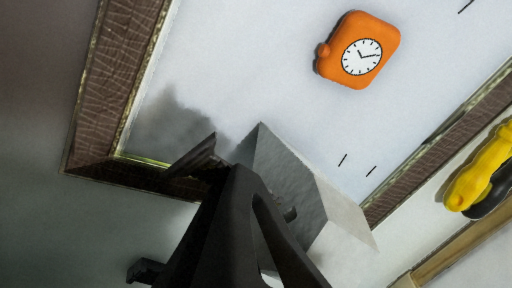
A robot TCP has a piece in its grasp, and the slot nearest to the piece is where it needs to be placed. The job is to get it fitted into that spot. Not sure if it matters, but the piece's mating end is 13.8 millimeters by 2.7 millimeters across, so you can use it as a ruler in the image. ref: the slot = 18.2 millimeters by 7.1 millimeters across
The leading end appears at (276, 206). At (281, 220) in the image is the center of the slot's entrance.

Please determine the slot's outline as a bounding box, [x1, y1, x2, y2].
[266, 205, 297, 235]
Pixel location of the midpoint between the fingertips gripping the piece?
(234, 180)
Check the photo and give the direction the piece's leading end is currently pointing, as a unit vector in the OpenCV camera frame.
[0.67, 0.46, 0.58]
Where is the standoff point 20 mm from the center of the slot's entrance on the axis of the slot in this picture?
(253, 204)
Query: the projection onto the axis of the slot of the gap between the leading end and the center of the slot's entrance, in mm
7.5 mm
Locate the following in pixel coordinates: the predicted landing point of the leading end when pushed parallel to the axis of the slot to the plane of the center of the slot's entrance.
(285, 212)
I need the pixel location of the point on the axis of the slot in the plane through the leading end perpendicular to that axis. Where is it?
(271, 214)
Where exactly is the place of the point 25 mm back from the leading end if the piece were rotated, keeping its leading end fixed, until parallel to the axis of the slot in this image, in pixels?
(239, 184)
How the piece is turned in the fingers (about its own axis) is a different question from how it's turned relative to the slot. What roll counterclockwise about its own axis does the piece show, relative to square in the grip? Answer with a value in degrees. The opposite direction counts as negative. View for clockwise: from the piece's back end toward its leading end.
+1
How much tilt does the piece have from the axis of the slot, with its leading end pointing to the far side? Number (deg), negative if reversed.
+1
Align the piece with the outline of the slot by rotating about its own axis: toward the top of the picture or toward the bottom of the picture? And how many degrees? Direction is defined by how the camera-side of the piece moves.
up, 4 deg
